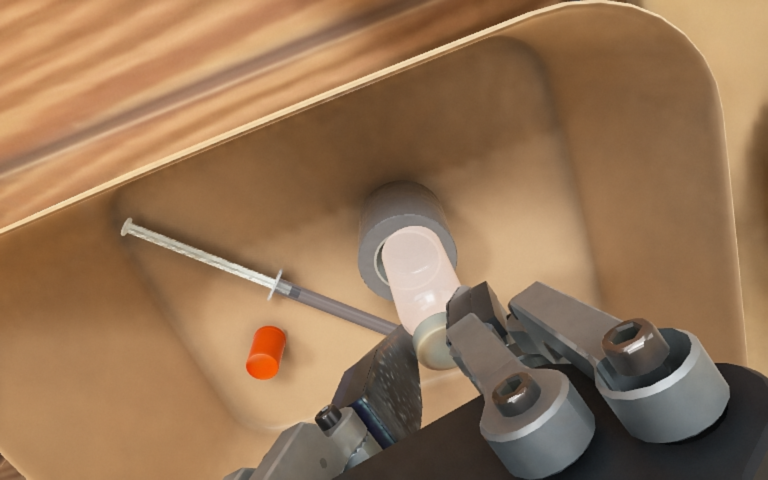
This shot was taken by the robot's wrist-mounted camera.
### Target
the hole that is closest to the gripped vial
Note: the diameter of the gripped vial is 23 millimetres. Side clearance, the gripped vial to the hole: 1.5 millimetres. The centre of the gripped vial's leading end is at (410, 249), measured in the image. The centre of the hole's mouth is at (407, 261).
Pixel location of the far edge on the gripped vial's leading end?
(413, 272)
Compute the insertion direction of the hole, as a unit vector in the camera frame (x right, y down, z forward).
[-0.03, -0.43, 0.90]
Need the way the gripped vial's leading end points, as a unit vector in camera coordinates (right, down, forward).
[-0.18, -0.57, 0.80]
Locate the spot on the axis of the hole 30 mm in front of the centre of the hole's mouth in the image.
(413, 299)
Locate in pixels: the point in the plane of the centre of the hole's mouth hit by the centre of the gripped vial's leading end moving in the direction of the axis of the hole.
(407, 232)
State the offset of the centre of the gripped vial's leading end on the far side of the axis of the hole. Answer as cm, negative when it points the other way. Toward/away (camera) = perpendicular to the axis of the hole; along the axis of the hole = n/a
-1.30
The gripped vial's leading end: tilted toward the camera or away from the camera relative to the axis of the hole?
toward
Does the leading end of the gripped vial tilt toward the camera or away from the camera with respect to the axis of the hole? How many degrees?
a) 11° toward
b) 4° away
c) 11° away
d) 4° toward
a
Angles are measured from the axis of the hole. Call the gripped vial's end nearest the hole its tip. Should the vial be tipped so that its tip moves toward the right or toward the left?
Its tip should move toward the right.
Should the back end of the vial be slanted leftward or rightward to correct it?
It should be slanted leftward.
